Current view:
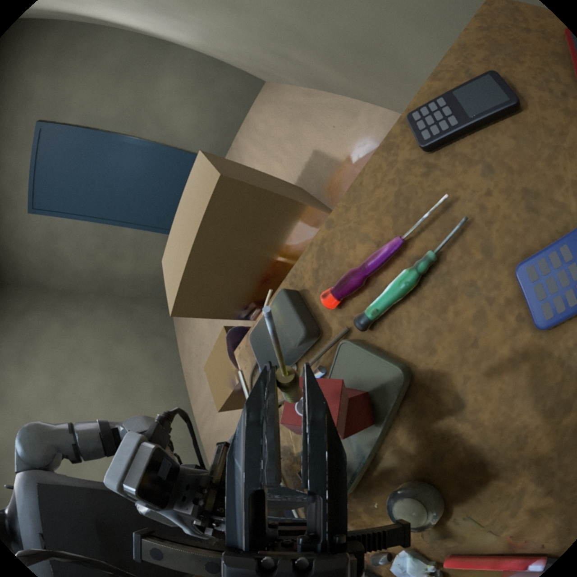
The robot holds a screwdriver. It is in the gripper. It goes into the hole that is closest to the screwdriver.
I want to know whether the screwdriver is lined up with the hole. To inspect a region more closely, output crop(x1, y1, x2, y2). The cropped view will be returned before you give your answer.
crop(230, 360, 330, 460)
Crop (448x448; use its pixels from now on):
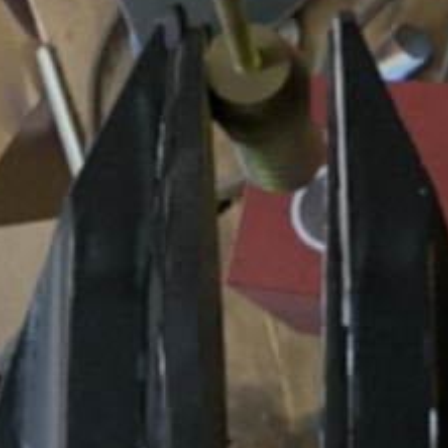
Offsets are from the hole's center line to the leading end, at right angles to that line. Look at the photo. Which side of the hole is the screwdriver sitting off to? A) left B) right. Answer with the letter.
B
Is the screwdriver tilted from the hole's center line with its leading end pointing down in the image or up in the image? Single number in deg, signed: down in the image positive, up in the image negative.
-5
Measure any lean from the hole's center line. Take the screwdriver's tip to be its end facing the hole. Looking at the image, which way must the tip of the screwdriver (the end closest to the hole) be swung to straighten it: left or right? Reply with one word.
right
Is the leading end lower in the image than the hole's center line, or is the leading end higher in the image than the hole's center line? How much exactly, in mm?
Lower, 3.1 mm
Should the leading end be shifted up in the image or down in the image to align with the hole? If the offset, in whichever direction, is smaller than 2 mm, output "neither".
Up
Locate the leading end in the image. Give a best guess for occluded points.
(286, 163)
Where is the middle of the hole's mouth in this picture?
(336, 207)
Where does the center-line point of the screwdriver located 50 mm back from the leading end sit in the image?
(233, 27)
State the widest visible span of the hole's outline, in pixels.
79 px
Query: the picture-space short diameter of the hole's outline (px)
72 px
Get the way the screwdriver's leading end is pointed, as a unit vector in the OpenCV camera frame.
[0.11, 0.60, 0.79]
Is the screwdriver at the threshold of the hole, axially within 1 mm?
No
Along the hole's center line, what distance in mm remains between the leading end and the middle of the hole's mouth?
31.5 mm
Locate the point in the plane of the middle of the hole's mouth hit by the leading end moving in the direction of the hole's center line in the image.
(342, 227)
